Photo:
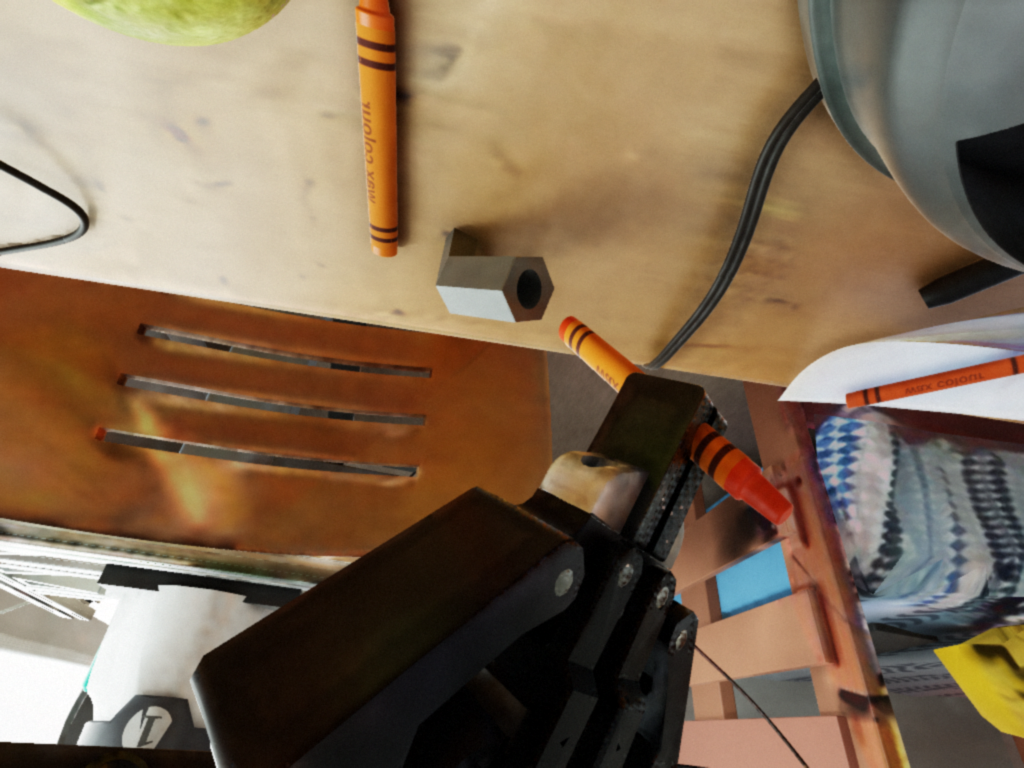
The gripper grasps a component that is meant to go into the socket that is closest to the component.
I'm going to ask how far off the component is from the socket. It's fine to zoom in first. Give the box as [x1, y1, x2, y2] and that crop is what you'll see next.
[490, 230, 660, 400]
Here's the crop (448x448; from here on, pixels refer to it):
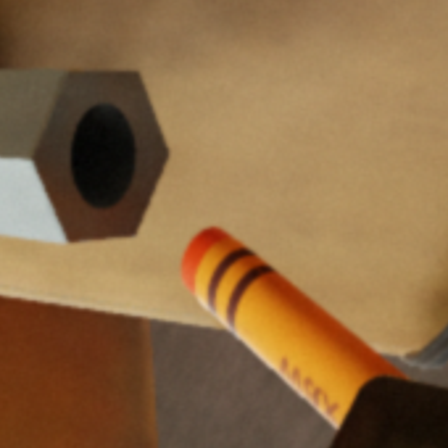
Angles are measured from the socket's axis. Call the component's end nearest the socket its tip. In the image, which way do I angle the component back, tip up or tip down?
Tip down
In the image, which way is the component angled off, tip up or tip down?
Tip up
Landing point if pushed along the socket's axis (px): x=183, y=254
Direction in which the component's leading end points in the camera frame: [-0.41, -0.51, 0.76]
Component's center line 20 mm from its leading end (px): x=291, y=333
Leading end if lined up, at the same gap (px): x=124, y=158
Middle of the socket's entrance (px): x=103, y=156
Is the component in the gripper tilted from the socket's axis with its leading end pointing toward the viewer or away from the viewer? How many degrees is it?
Away, 14°
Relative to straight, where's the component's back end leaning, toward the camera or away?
It's leaning toward the camera.
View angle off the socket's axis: 44°
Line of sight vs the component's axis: 40°
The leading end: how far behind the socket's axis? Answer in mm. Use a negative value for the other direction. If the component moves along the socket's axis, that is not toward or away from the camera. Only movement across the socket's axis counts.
15.2
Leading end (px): x=202, y=257
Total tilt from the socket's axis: 24°
